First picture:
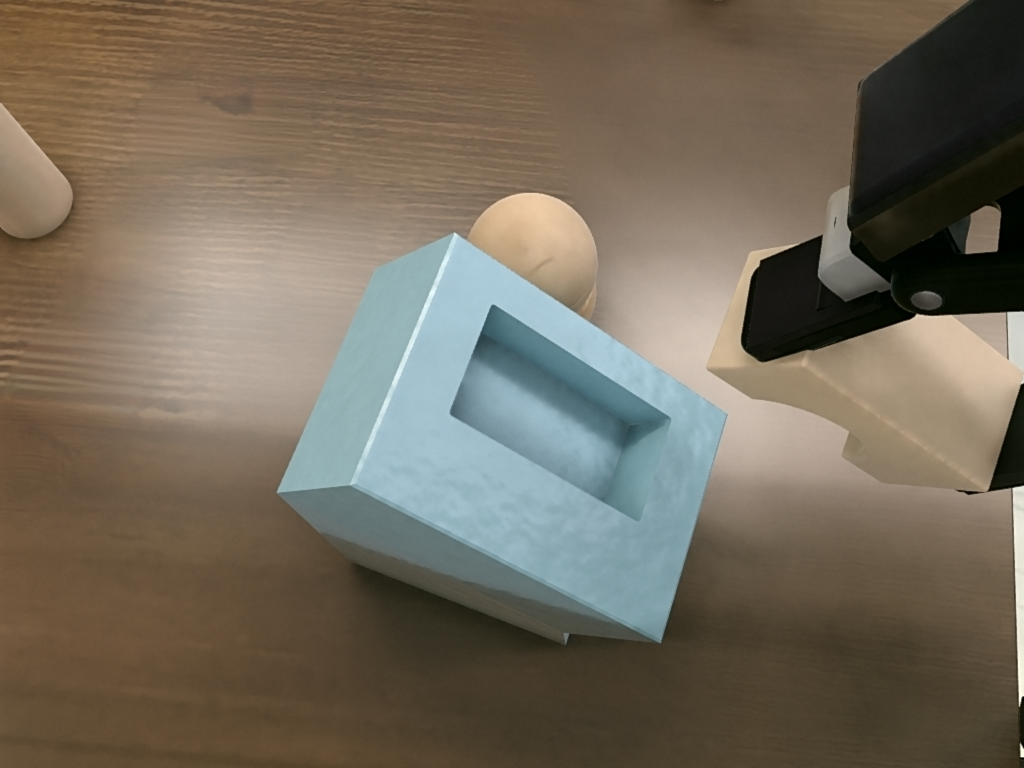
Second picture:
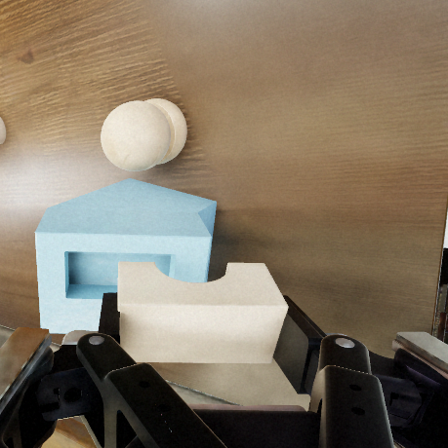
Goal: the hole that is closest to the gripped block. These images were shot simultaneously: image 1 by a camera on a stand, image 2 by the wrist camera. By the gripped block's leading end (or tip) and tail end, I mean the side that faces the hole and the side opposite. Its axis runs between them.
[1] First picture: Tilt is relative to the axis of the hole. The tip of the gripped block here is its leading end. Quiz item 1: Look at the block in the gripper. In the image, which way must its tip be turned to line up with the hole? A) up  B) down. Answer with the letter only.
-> B

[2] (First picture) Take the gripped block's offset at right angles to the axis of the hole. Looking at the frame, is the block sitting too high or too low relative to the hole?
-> Too high

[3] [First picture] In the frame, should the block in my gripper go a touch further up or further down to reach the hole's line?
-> down

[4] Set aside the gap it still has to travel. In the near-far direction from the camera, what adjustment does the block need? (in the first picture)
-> Move it nearer the camera.

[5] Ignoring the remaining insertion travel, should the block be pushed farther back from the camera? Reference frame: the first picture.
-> No.

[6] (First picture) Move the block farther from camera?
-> No

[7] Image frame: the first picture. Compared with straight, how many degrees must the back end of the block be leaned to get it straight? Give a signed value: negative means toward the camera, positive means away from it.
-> +4°

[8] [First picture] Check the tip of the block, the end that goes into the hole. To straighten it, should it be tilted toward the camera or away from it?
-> Toward the camera

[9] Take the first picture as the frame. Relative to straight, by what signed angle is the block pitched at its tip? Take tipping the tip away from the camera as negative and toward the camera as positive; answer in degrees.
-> -4°
